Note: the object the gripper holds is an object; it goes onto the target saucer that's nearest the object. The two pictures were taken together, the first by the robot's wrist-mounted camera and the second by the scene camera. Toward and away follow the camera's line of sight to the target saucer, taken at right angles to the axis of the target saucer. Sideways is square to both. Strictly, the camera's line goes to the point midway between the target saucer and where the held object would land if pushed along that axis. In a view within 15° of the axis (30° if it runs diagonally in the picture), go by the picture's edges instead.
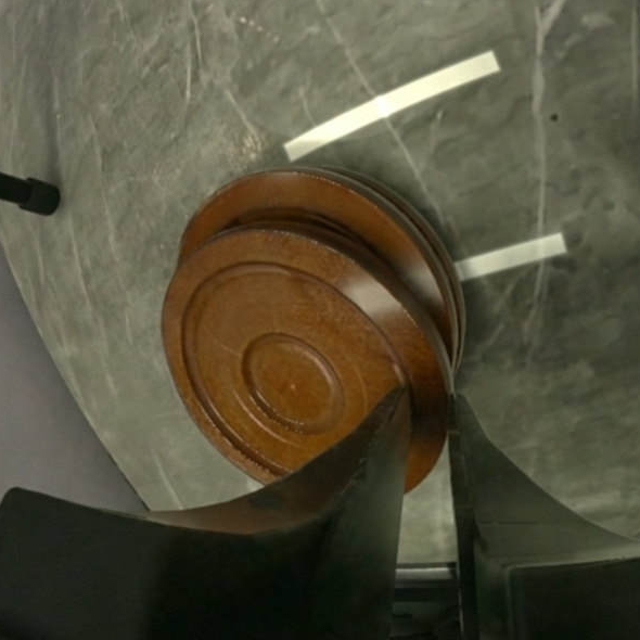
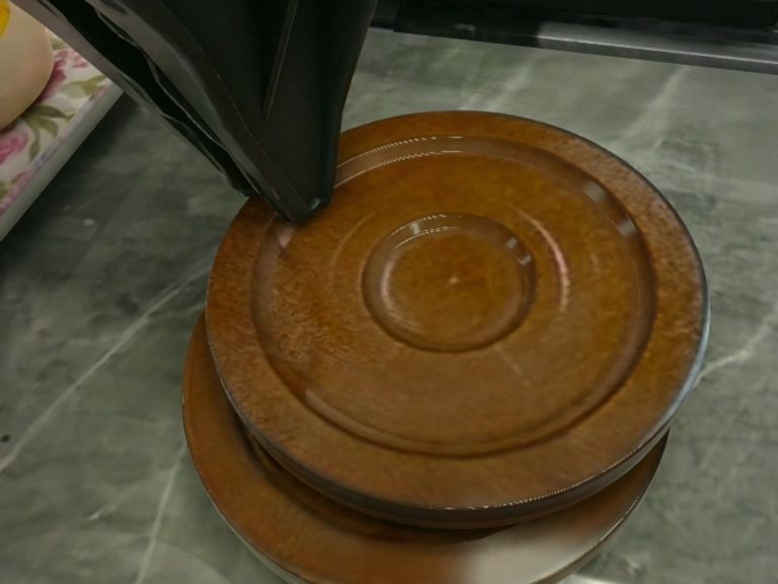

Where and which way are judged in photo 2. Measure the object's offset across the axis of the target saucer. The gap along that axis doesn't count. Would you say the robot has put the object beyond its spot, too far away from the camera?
Yes
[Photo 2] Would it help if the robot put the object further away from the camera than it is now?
No
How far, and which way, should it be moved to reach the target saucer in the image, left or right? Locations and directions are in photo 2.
7.2 mm left
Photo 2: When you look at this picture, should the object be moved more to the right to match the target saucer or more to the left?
left
